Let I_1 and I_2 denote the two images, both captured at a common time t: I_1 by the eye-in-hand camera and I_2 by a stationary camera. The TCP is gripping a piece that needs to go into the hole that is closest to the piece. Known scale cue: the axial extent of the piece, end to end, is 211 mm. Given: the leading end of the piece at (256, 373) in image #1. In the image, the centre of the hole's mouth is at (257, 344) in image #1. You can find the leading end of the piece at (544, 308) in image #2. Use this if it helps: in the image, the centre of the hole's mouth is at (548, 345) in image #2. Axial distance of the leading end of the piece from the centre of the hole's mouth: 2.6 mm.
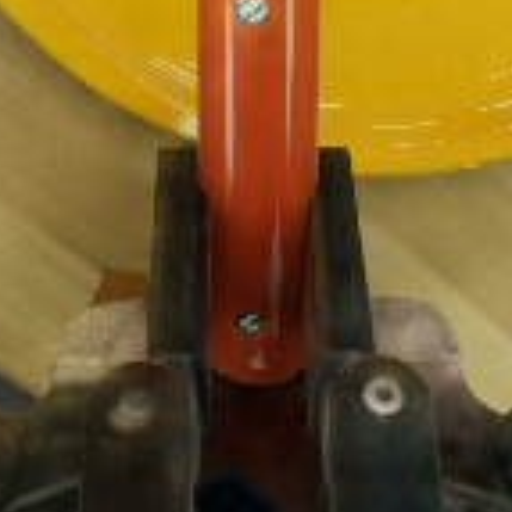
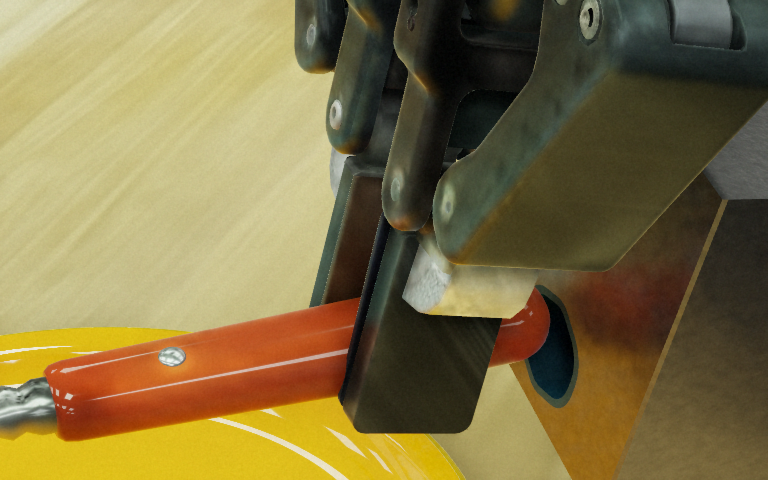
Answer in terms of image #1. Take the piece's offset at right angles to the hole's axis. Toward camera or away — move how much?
8 mm away from the camera.
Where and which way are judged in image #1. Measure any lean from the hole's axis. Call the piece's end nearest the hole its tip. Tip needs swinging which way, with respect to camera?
Away from the camera.
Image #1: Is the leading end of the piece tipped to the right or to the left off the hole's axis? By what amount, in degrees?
left, 1°
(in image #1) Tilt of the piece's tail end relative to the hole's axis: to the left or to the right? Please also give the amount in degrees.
right, 1°
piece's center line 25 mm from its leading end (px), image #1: (256, 254)
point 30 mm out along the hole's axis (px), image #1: (255, 225)
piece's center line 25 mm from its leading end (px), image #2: (409, 335)
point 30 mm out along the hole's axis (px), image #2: (391, 353)
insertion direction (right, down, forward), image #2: [0.92, -0.02, 0.39]
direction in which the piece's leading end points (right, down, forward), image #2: [0.94, -0.17, 0.30]
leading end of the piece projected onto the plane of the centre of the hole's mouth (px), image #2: (557, 308)
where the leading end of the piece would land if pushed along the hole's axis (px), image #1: (257, 382)
